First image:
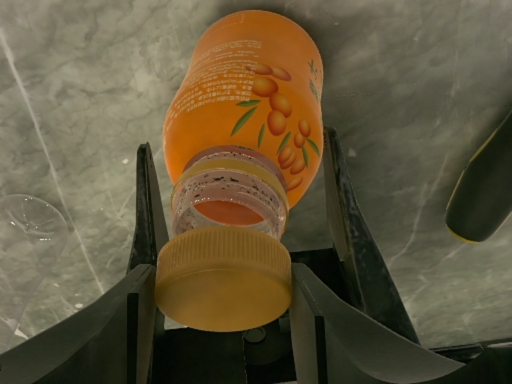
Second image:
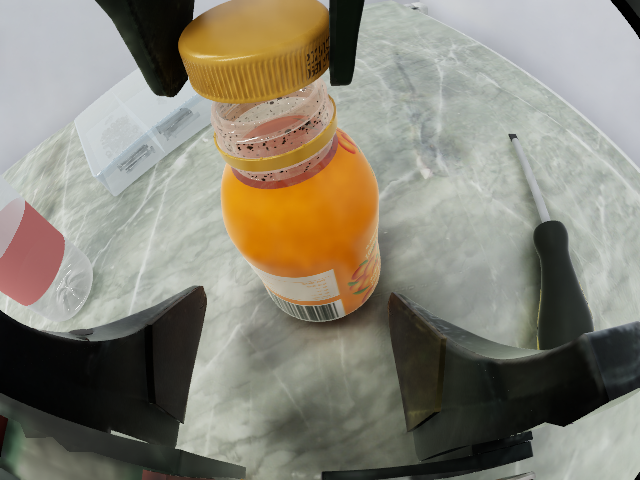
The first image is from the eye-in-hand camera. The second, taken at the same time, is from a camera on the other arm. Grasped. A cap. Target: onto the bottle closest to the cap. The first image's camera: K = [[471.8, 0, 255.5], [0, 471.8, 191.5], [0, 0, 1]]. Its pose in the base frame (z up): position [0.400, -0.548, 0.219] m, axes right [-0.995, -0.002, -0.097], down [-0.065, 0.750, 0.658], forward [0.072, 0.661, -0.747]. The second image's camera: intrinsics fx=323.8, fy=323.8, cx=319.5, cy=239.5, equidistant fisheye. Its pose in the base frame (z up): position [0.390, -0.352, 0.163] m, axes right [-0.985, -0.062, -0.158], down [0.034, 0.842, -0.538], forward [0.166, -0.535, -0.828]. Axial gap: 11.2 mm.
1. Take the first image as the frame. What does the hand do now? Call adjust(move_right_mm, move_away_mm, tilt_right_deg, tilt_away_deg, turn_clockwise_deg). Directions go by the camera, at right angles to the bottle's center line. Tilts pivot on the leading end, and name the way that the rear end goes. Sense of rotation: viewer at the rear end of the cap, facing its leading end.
adjust(-1.9, -0.2, -8, -6, 0)
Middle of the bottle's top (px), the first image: [224, 236]
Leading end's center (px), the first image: [224, 265]
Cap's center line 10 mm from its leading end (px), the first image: [224, 294]
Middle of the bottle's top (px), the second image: [264, 90]
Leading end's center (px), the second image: [259, 57]
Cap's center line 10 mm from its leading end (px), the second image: [253, 27]
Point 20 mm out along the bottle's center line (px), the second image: [245, 30]
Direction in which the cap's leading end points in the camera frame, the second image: [0.04, 0.42, 0.90]
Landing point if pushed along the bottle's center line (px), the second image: [269, 90]
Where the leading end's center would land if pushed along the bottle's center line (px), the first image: [229, 238]
